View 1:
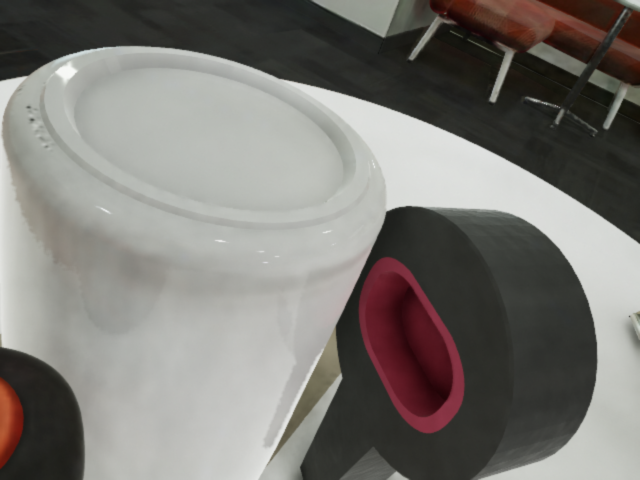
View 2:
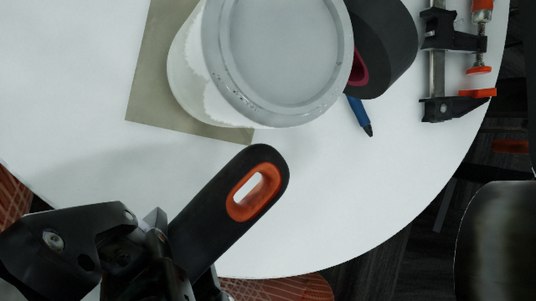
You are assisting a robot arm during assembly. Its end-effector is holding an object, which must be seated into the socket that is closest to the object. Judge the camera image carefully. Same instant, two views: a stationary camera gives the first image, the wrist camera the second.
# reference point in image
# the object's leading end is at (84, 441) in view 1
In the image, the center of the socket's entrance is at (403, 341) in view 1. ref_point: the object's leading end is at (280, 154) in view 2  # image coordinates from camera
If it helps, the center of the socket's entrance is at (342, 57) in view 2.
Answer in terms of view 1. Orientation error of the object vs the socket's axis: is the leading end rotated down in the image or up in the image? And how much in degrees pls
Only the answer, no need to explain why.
2.9° up

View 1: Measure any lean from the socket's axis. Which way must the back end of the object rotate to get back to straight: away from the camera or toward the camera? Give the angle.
Toward the camera, 2.9°

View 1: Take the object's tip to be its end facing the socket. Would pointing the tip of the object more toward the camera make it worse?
Yes

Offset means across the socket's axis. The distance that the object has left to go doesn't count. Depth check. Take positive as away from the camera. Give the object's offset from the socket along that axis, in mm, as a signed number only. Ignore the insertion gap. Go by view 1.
-15.2

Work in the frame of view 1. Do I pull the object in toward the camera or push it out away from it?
Push it out away from the camera, 15.2 mm.

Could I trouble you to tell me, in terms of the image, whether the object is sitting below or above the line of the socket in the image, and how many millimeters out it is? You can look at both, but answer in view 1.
Below, 10.8 mm

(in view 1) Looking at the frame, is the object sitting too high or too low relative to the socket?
Too low
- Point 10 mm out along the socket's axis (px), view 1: (371, 345)
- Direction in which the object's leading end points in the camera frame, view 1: [0.89, -0.06, 0.45]
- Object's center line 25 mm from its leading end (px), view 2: (250, 182)
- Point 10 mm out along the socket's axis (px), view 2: (333, 66)
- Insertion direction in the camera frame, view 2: [0.71, -0.66, 0.24]
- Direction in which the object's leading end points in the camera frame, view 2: [0.73, -0.66, 0.17]
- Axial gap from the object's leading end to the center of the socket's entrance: 78.9 mm
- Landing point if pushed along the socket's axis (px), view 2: (362, 77)
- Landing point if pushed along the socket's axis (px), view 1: (448, 380)
